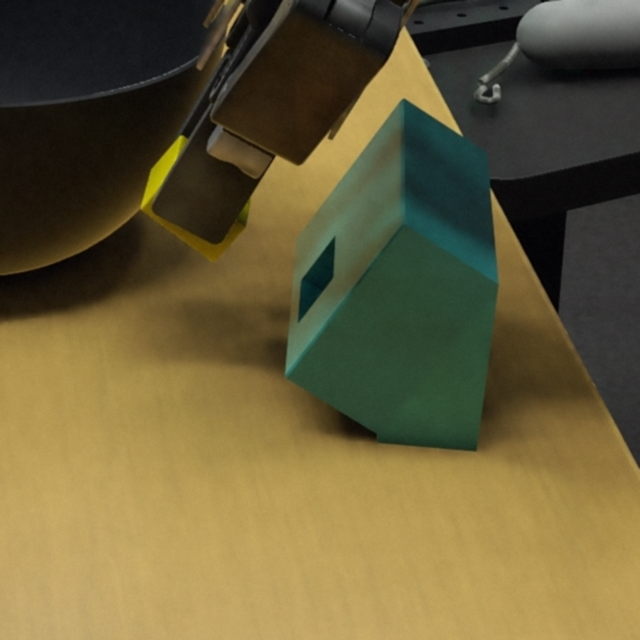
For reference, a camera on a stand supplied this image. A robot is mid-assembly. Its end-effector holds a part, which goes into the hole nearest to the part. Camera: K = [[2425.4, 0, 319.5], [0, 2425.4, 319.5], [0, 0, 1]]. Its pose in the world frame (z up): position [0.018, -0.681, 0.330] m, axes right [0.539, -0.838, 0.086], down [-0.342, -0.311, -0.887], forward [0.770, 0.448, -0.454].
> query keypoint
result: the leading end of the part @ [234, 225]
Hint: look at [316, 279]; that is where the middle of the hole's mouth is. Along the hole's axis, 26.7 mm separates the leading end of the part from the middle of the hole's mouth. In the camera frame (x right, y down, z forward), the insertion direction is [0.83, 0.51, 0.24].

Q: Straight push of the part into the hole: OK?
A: No. Tilt the part's tail end 4 deg toward the bottom of the picture, pivoting on its leading end. Twist it 3 deg counterclockwise, as seen from its tail end. Shift the part 7.8 mm to the near side. Then push it straight in.
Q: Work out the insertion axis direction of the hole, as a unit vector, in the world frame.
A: [0.45, -0.75, -0.49]
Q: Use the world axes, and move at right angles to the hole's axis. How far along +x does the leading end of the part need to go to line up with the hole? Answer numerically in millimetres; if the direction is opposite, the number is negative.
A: -5.7
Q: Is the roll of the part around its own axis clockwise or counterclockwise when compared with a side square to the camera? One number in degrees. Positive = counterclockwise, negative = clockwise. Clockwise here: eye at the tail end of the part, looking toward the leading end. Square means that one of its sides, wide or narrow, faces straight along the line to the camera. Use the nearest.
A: -25
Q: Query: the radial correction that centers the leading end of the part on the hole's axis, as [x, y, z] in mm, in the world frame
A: [-5.7, -4.9, 2.2]
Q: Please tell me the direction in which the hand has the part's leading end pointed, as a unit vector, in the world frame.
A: [0.43, -0.71, -0.56]
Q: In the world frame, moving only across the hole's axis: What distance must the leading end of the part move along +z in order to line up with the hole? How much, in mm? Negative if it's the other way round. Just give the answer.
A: +2.2
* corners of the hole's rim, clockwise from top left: [335, 234], [333, 277], [297, 324], [300, 280]
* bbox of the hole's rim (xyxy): [297, 234, 335, 324]
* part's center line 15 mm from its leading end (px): [192, 194]
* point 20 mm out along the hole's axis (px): [257, 242]
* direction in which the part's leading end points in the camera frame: [0.78, 0.57, 0.26]
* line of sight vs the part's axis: 78 deg
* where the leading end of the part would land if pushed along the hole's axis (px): [312, 274]
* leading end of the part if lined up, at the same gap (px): [237, 229]
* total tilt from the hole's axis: 4 deg
